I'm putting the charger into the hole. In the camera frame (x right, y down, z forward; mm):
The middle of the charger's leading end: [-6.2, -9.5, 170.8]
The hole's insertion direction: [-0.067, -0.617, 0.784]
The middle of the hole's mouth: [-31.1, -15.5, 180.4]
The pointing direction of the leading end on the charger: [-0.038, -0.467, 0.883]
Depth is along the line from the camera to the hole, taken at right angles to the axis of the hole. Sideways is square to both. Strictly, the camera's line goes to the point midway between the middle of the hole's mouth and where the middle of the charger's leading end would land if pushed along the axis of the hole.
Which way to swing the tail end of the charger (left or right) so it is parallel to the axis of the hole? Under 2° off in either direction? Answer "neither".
Right
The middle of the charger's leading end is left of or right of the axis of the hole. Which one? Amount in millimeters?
23.9 mm right
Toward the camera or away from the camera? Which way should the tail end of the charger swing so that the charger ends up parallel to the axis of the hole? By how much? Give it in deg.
10° away
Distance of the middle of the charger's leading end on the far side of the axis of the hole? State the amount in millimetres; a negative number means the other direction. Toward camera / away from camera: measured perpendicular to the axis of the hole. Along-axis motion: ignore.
-3.4
